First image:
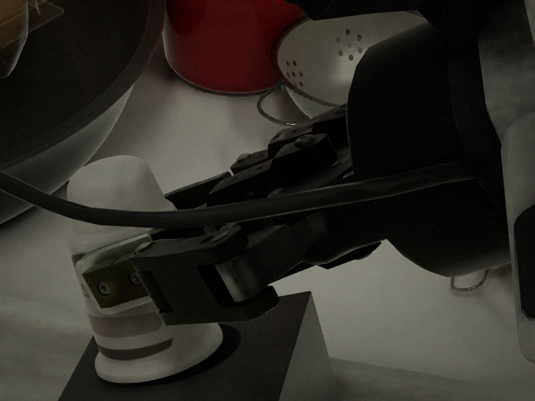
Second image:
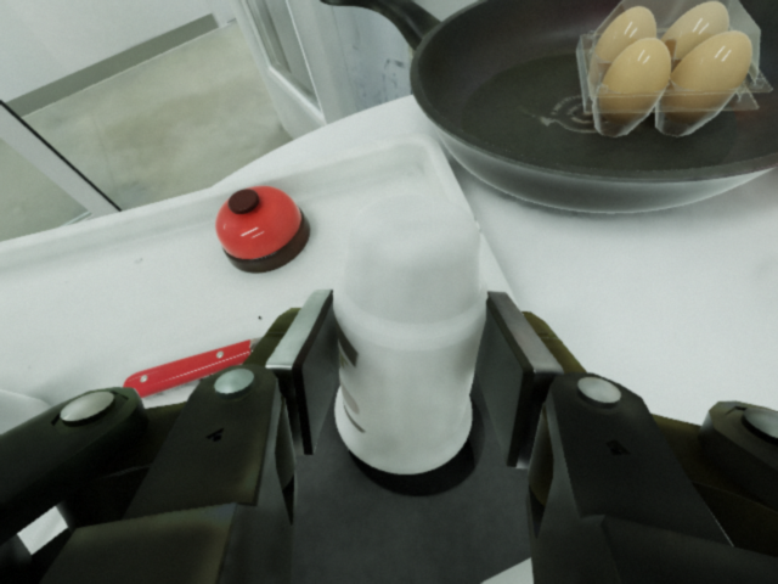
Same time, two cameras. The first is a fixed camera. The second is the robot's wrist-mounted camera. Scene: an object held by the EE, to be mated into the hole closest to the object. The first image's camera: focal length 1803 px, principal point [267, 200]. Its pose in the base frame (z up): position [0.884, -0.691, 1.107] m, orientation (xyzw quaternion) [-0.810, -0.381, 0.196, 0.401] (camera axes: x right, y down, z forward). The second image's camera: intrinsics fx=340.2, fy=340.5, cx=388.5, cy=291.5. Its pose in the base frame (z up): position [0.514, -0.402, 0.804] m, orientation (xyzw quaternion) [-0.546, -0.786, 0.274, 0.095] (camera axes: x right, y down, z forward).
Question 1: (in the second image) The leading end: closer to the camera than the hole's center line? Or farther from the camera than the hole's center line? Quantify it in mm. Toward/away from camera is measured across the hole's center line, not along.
4.1 mm farther
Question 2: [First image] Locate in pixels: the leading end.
[159, 351]
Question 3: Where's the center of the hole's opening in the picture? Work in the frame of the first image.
[177, 353]
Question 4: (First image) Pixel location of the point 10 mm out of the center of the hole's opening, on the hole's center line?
[169, 328]
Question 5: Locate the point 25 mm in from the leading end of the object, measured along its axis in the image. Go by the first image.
[140, 287]
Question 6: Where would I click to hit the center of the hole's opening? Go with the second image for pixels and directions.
[413, 421]
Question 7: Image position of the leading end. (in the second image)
[403, 404]
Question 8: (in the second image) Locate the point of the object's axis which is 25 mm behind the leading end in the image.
[406, 354]
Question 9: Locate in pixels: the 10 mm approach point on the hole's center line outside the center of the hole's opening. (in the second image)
[415, 403]
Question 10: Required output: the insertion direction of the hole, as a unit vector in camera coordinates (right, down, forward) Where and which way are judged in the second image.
[-0.01, 0.80, 0.60]
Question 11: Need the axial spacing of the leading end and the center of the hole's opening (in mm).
2.6
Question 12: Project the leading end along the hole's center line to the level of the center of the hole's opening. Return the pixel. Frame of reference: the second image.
[402, 409]
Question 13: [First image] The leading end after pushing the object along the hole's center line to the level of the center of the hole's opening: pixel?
[161, 358]
